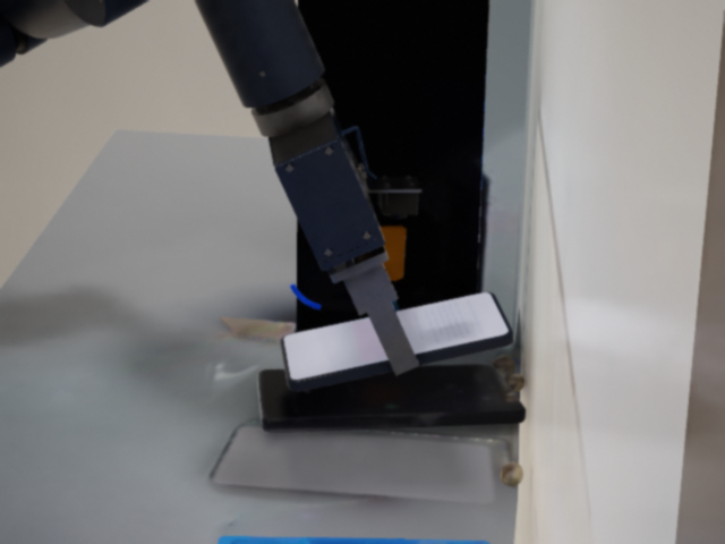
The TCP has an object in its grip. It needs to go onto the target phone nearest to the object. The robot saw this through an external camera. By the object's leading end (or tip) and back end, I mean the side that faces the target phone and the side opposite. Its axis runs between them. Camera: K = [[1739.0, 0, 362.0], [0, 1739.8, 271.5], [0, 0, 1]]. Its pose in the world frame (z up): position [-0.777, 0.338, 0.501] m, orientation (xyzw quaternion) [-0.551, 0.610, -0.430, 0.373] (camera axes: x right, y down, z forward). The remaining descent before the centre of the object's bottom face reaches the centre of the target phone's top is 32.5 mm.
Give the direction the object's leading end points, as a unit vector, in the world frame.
[0.00, -0.20, -0.98]

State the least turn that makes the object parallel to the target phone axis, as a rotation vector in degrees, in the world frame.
[12, 0, 0]

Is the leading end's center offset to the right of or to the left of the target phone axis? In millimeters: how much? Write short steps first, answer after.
Leading end at (395, 345), target phone at (388, 389)
Gap along the axis ≈ 32.5 mm
Pushed straight on, it lands at (394, 389)
Its miss has a component of 6.0 px right
Scale that way ≈ 1.47 px/mm
Offset = 6.0 / 1.47 = 4.1 mm
Answer: right, 4.1 mm

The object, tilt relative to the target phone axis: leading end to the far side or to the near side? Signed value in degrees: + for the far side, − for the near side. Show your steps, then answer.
If it were straight, the object would be seen about 67° from end-on
It's seen about 66° from end-on
Its back end leans 67 - 66 = 1° to the near side, so its leading end points to the far side
Answer: 1

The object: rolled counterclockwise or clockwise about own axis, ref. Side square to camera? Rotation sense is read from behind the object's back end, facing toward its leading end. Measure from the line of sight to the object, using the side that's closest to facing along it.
counterclockwise

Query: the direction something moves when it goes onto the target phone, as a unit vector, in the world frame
[0.00, 0.00, -1.00]

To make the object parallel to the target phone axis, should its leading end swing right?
no

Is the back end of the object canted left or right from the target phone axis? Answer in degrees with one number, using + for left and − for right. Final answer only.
12

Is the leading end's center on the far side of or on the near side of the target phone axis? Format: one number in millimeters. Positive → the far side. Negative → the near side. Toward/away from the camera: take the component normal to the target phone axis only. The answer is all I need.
0.7
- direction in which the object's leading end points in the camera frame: [0.18, 0.91, 0.37]
